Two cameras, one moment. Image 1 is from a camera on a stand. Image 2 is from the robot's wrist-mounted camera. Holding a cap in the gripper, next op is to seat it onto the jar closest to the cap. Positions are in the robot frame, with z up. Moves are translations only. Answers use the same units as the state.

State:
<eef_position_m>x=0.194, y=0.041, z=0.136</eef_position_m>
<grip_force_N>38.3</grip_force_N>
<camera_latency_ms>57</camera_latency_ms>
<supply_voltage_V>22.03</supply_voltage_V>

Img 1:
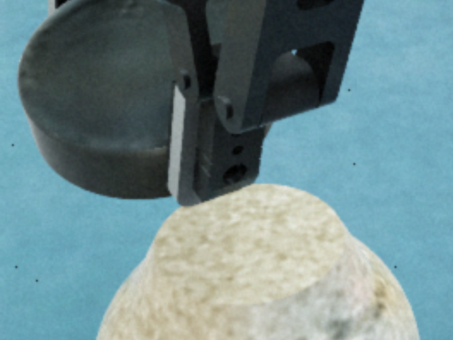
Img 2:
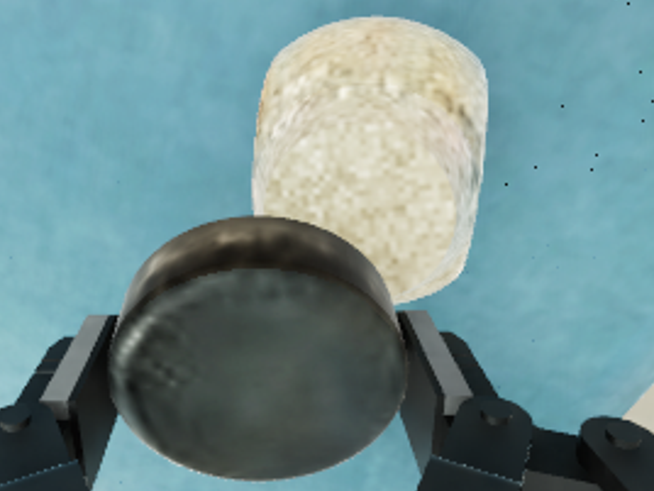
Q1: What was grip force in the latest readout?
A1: 38.3 N
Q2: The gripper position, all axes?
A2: x=0.194, y=0.041, z=0.136
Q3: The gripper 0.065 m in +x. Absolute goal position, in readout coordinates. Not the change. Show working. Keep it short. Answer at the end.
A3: Now at x=0.194, y=0.041, z=0.136
Move by x=0.065, y=0.000, z=0.000
x: 0.194 + 0.065 = 0.259
y: 0.041 + 0.000 = 0.041
z: 0.136 + 0.000 = 0.136
Answer: x=0.259, y=0.041, z=0.136
